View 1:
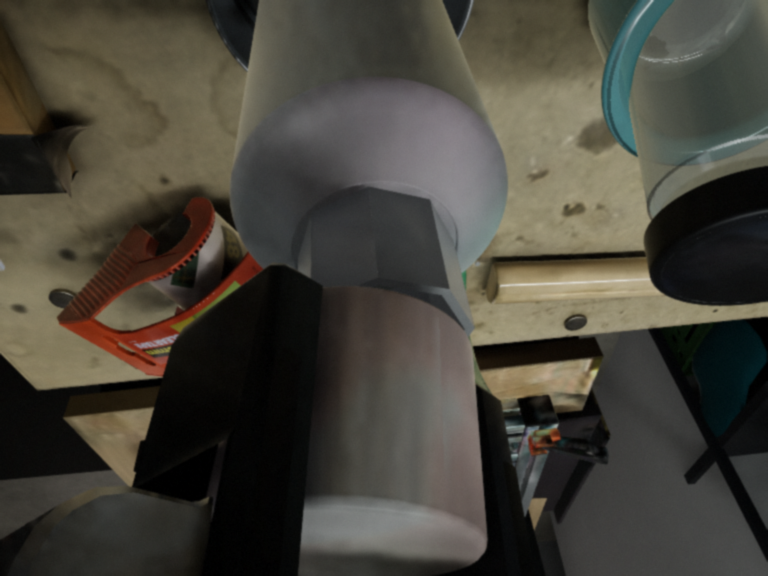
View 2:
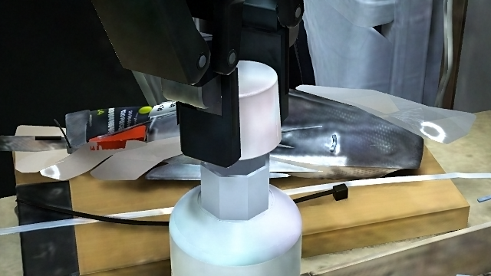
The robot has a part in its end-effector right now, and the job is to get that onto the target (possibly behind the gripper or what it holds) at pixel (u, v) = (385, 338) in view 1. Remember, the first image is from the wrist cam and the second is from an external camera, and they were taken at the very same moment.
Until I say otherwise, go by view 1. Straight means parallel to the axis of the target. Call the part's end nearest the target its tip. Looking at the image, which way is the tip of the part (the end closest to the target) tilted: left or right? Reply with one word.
right

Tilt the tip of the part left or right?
Left

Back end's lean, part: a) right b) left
b

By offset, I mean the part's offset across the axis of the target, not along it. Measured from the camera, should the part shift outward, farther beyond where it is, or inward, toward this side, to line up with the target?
Outward

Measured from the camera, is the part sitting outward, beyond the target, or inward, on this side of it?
Inward

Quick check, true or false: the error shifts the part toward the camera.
True

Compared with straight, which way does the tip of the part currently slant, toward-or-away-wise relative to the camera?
Toward the camera

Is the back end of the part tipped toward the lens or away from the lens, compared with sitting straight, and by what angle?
Away from the lens, 2°

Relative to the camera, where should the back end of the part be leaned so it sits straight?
Toward the camera

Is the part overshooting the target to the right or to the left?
left

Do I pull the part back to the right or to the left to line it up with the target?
right

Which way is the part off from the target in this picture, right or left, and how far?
Left, 4.4 mm
